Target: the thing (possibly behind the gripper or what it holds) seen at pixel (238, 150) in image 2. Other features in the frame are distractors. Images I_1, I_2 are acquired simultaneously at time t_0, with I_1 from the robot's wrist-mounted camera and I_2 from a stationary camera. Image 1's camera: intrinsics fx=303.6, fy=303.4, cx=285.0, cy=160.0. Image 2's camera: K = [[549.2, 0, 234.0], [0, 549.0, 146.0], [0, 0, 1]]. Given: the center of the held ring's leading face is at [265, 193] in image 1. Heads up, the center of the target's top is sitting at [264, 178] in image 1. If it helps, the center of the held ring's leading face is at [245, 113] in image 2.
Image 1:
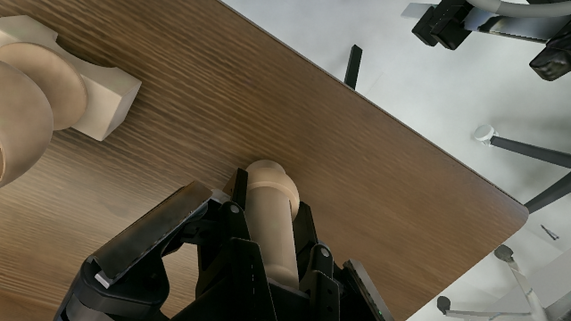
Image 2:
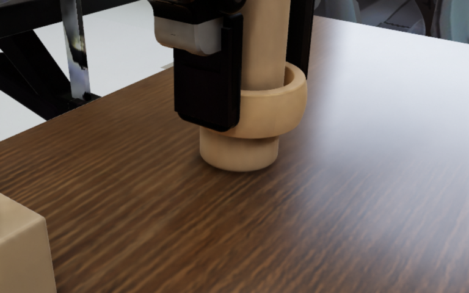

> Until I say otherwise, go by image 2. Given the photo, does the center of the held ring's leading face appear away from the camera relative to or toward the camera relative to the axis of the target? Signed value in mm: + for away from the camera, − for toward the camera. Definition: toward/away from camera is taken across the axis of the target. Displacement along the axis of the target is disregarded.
0.1
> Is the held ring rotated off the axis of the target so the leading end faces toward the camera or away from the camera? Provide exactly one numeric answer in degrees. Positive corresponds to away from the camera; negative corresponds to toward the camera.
0
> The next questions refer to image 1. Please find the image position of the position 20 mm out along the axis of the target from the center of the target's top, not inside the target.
[265, 195]
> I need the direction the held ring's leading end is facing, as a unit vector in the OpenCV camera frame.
[-0.05, -0.49, 0.87]
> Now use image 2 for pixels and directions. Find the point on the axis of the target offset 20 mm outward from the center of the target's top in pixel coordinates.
[241, 102]
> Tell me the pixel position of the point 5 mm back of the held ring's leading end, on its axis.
[246, 101]
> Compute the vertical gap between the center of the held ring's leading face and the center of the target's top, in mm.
15.5
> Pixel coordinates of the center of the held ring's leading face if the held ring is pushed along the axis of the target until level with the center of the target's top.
[243, 151]
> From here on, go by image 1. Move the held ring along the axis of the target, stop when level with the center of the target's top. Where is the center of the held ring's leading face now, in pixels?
[265, 180]
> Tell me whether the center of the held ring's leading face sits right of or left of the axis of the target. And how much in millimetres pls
0.0 mm
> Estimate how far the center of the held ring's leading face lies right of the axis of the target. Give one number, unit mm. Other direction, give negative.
0.0
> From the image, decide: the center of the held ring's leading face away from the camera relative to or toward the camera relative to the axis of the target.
away
